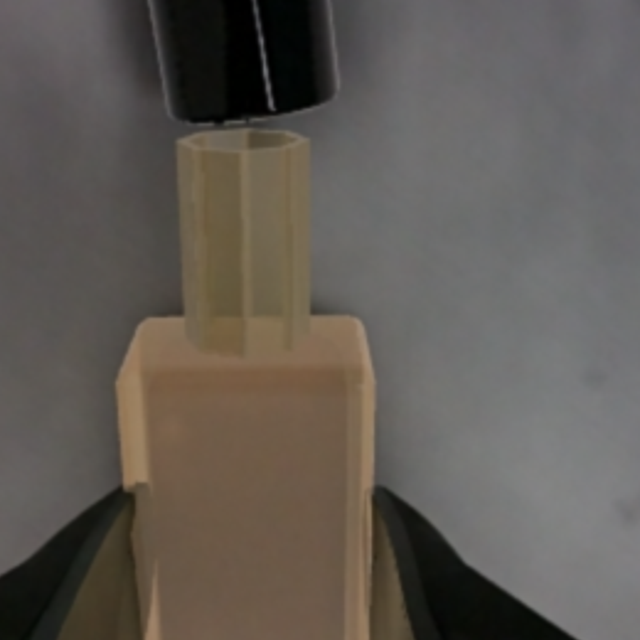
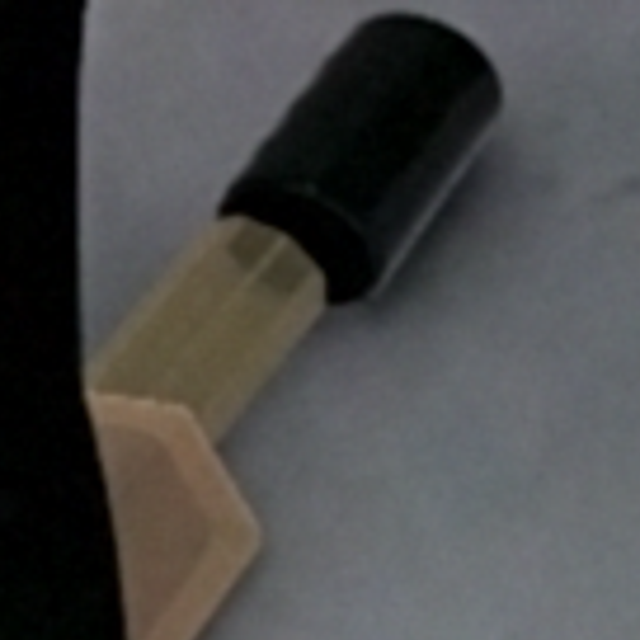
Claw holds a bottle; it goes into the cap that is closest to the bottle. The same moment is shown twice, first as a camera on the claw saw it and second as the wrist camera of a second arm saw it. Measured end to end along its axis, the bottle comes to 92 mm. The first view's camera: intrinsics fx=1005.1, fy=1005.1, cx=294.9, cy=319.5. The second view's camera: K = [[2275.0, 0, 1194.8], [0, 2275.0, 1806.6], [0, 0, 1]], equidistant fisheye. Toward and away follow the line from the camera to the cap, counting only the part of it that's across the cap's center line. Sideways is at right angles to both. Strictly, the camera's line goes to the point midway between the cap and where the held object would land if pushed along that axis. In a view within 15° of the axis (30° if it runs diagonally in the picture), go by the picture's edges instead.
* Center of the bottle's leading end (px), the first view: (243, 139)
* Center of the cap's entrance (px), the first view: (254, 108)
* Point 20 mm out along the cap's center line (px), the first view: (276, 260)
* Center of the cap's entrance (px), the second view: (297, 246)
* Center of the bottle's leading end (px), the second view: (265, 267)
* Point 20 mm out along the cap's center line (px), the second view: (208, 376)
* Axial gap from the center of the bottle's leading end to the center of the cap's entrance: 3.7 mm
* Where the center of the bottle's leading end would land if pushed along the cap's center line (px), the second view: (281, 244)
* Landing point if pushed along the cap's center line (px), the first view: (238, 110)
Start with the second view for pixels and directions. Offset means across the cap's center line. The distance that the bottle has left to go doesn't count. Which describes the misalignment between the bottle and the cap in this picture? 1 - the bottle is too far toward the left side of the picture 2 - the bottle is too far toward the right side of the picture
1
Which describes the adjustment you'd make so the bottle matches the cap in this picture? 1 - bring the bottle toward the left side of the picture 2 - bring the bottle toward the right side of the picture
2
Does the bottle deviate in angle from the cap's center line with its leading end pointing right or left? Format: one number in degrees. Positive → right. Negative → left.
5.2
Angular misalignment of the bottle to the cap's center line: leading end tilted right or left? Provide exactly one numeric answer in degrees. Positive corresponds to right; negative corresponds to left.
5.2
